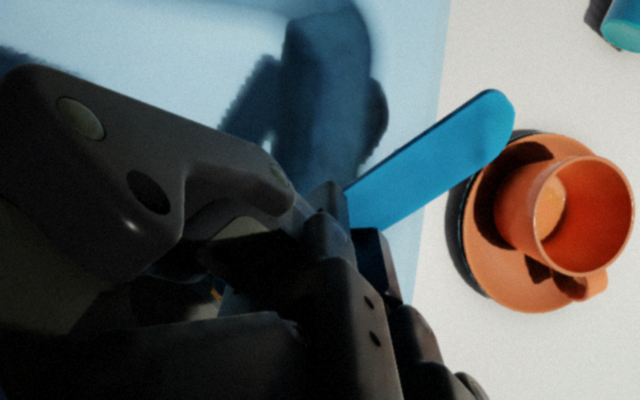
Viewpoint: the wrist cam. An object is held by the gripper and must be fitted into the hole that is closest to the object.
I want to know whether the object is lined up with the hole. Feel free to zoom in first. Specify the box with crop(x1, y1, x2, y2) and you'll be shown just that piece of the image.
crop(160, 220, 270, 330)
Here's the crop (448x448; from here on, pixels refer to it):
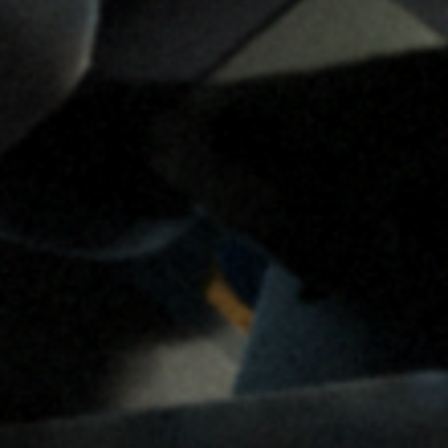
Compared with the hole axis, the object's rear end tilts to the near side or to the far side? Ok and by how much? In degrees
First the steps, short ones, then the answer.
If it were straight, the object would be seen about 54° from end-on
It's seen about 50° from end-on
Its rear end leans 54 - 50 = 4° to the near side, so its leading end points to the far side
Answer: 4 deg to the near side
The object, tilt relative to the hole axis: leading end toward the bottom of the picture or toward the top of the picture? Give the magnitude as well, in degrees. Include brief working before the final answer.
Leading end at (263, 309)
10 mm back along its center line: (349, 252)
If it were straight, that would be at (345, 239)
The difference has a component of 12.2 px toward the bottom of the picture
At about 13.0 px/mm, that's 12.2 / 13.0 = 0.9 mm
Its rear end leans asin(0.9 / 10) = 5° that way, so its leading end points toward the top of the picture
Answer: 5 deg up
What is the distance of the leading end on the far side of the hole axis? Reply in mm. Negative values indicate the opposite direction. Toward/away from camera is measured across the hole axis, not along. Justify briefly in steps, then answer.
Leading end at (263, 309), hole at (295, 347)
Gap along the axis ≈ 1.7 mm
Pushed straight in, it lands at (249, 320)
Its miss has a component of 17.6 px to the near side
Scale that way ≈ 7.59 px/mm
Offset = 17.6 / 7.59 = 2.3 mm
Answer: -2.3
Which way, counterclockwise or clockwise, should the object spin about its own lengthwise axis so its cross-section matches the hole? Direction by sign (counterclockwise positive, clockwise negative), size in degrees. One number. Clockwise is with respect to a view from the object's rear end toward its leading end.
-7
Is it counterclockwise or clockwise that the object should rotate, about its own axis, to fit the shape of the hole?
clockwise
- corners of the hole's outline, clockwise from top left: (220, 264), (380, 394), (369, 430), (205, 298)
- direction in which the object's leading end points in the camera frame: [-0.74, 0.51, 0.44]
